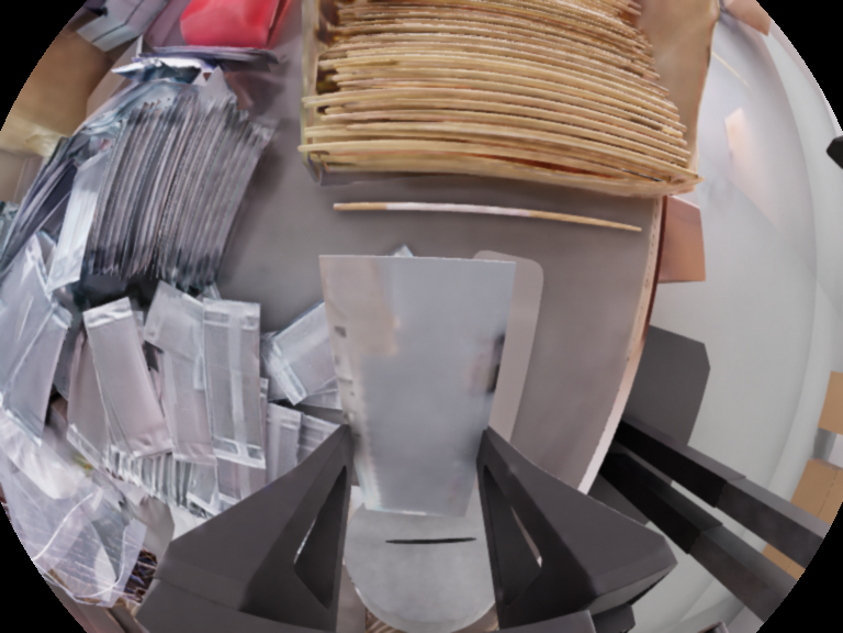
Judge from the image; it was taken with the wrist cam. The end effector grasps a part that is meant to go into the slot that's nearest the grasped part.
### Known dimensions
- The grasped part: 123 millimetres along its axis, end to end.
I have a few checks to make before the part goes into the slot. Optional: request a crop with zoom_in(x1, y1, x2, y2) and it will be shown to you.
zoom_in(250, 180, 690, 620)
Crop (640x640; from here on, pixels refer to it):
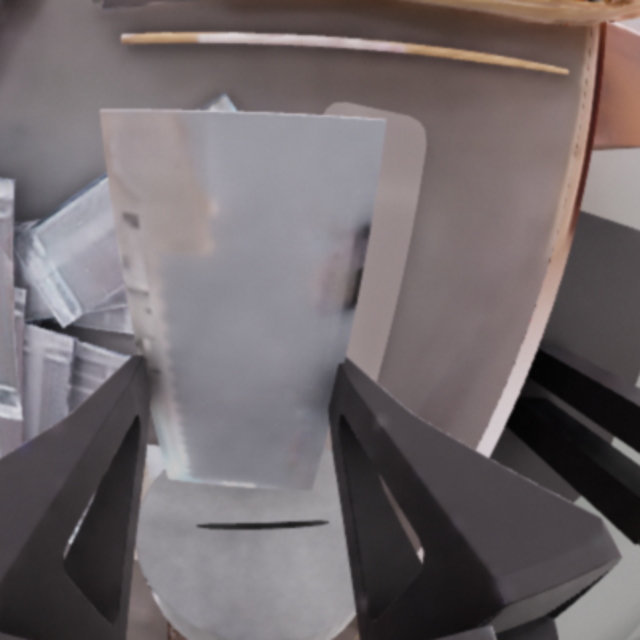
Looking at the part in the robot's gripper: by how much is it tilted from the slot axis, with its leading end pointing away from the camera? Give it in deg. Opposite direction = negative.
+6
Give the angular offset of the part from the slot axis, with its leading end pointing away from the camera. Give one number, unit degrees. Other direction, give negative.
+6
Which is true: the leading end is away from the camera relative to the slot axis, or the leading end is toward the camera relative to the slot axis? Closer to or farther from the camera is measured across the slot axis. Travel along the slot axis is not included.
away
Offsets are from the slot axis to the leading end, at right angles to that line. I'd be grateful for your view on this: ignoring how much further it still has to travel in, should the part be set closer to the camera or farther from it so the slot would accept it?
closer
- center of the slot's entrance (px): (263, 526)
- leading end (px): (239, 486)
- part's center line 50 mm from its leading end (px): (239, 400)
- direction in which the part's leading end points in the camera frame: [-0.01, 0.88, 0.47]
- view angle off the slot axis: 27 degrees
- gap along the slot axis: 26.1 mm
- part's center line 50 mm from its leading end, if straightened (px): (240, 384)
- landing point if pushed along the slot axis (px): (239, 520)
